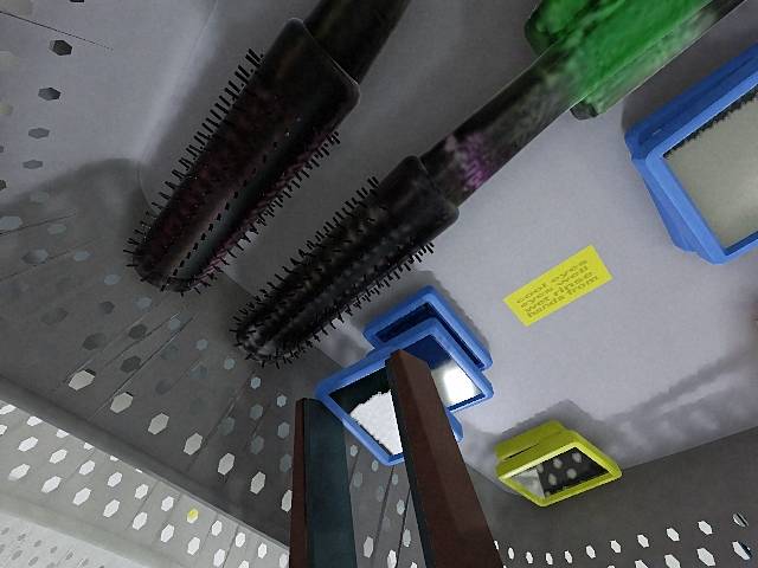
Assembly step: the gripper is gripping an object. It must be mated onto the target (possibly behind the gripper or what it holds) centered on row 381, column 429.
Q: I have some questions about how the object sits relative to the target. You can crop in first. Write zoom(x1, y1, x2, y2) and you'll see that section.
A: zoom(220, 210, 570, 560)
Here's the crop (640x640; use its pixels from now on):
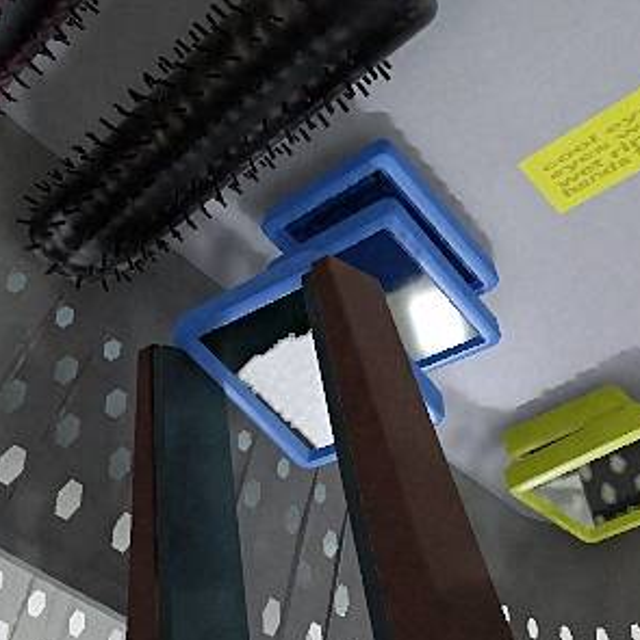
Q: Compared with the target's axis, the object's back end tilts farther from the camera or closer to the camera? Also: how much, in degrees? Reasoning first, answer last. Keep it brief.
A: Leading end at (310, 356)
10 mm back along its center line: (305, 391)
If it were straight, that would be at (307, 393)
The difference has a component of 1.0 px closer to the camera
At about 2.97 px/mm, that's 1.0 / 2.97 = 0.3 mm
Its back end leans asin(0.3 / 10) = 2° that way, so its leading end points farther from the camera
So: Closer, 2°
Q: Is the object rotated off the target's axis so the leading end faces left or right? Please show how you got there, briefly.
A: Leading end at (310, 356)
10 mm back along its center line: (305, 391)
If it were straight, that would be at (307, 393)
The difference has a component of 1.7 px left
At about 4.52 px/mm, that's 1.7 / 4.52 = 0.4 mm
Its back end leans asin(0.4 / 10) = 2° that way, so its leading end points right
So: Right
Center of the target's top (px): (382, 313)
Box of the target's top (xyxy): [258, 209, 504, 397]
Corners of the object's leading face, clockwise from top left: (175, 315), (315, 242), (447, 396), (306, 446)
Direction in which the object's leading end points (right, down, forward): [0.14, -0.45, 0.88]
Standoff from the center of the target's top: 16.7 mm
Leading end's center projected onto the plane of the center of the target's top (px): (315, 304)
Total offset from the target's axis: 17.6 mm
